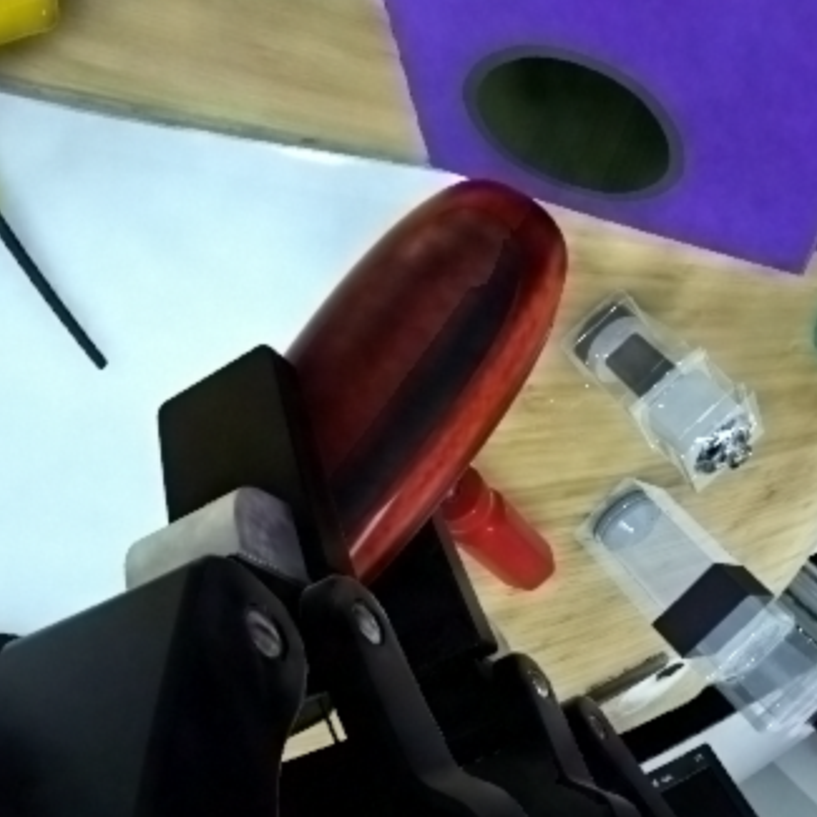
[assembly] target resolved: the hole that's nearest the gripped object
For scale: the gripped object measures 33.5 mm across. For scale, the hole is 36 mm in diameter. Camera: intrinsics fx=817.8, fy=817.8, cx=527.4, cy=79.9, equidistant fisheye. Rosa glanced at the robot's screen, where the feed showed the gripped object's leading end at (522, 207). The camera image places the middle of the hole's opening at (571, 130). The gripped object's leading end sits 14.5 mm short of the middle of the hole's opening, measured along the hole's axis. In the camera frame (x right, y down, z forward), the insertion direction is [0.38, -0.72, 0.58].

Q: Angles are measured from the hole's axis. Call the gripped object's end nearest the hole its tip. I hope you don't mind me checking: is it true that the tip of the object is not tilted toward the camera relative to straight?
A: No

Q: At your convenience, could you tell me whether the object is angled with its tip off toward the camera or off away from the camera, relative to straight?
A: Toward

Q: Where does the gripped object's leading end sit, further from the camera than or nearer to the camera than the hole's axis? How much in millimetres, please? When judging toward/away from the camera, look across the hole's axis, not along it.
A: 6.1 mm further

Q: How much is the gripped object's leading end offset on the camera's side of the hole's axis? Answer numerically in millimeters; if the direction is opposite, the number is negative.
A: -6.1
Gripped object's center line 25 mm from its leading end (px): (439, 323)
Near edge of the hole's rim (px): (598, 72)
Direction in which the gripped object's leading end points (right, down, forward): [0.53, -0.67, 0.52]
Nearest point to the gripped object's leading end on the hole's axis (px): (540, 197)
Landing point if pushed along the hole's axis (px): (553, 142)
